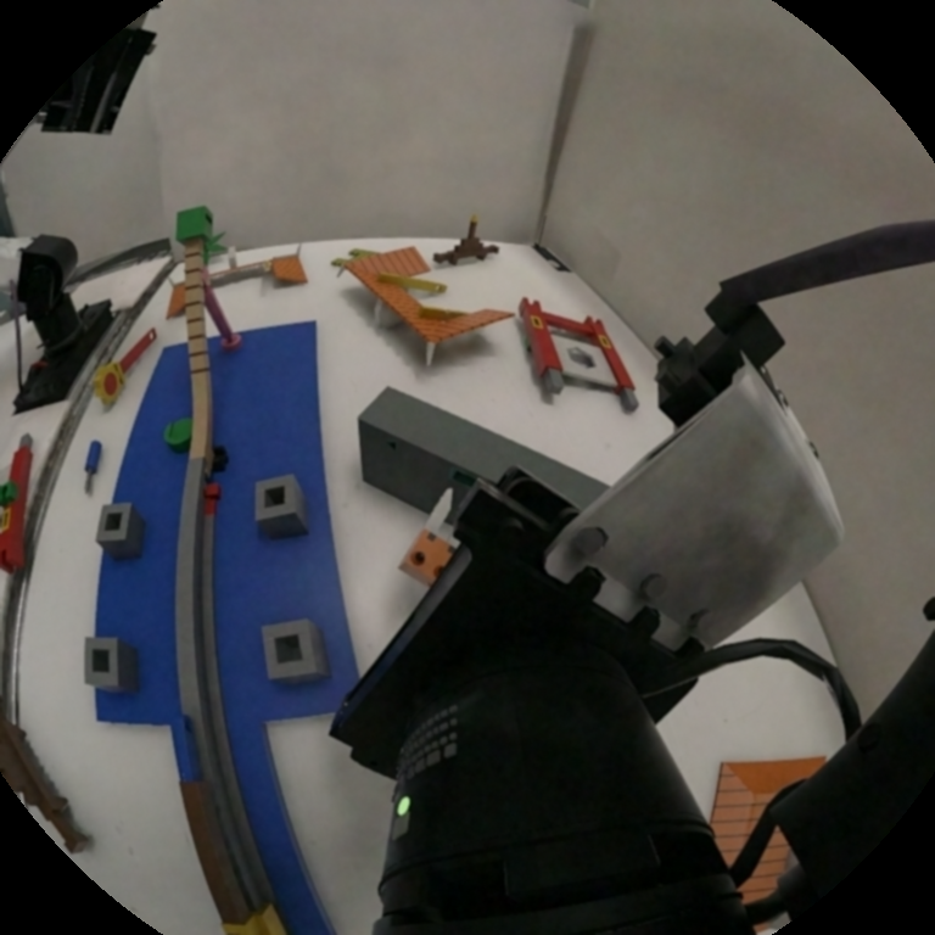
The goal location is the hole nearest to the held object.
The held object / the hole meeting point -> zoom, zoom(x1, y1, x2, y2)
zoom(370, 460, 540, 630)
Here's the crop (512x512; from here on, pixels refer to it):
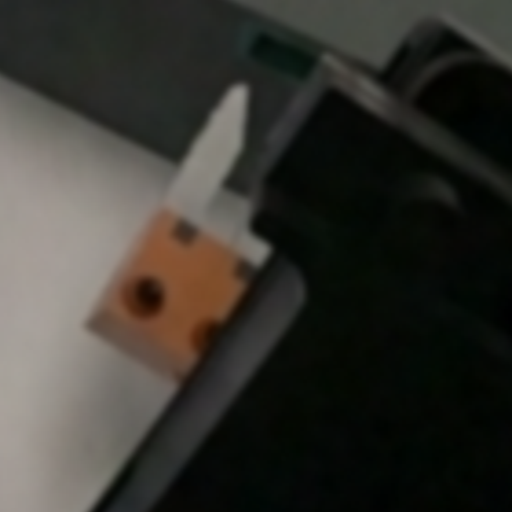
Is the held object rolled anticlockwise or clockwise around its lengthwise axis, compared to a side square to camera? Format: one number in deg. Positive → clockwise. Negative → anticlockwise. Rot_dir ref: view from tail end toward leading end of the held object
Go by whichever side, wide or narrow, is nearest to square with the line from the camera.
8
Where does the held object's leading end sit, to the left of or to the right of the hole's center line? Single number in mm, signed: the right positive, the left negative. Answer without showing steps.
-0.1
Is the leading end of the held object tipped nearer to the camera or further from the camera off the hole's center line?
nearer
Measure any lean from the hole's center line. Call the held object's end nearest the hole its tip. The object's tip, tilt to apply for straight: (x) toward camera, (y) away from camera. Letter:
y
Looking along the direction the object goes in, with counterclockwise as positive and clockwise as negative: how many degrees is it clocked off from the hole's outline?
-16°
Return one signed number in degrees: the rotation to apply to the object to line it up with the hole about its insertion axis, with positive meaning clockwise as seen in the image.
-16
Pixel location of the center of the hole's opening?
(307, 68)
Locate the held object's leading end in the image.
(279, 117)
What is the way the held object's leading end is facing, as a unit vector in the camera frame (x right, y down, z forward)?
[0.43, -0.72, 0.54]
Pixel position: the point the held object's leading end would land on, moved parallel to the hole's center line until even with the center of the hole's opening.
(306, 69)
